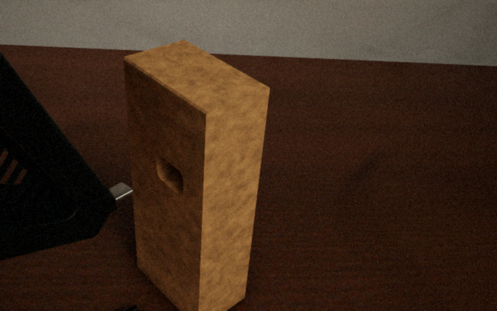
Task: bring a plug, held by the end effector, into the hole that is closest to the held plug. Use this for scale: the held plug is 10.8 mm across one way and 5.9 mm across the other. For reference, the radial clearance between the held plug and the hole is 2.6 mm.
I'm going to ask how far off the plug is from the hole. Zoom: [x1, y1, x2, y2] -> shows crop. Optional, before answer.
[120, 110, 230, 220]
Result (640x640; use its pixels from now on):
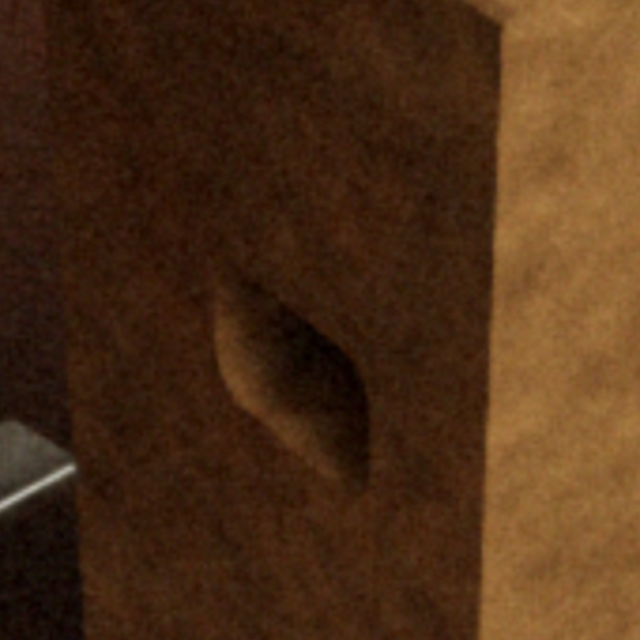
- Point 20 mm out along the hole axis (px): (11, 509)
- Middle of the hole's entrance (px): (290, 379)

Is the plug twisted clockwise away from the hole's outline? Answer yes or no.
No

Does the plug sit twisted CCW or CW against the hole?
It sits twisted 15° CCW.
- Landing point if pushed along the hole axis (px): (294, 337)

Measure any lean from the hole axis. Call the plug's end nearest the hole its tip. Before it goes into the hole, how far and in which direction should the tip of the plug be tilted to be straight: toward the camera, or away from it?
4° away from the camera

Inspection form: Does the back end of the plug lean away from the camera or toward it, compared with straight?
The back end leans 4° away from the camera.
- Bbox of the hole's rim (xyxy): [214, 263, 369, 495]

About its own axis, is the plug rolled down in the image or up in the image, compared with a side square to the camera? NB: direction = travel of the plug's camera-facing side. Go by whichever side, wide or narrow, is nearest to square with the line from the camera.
Down
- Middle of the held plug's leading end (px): (47, 450)

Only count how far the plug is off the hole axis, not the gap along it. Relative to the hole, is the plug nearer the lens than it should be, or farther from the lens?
Nearer

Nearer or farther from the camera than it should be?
nearer

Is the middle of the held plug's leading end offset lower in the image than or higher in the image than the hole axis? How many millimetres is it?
Higher, 2 mm

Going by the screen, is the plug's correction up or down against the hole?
The correction is down on the screen.
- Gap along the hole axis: 18 mm

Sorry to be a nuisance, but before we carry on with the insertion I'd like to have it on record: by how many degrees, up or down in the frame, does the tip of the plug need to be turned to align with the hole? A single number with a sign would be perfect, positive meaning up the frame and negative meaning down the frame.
-4°

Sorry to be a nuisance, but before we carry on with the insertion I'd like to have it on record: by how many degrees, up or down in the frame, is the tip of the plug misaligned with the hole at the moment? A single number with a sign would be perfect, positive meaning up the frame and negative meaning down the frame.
+4°
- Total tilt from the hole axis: 6°
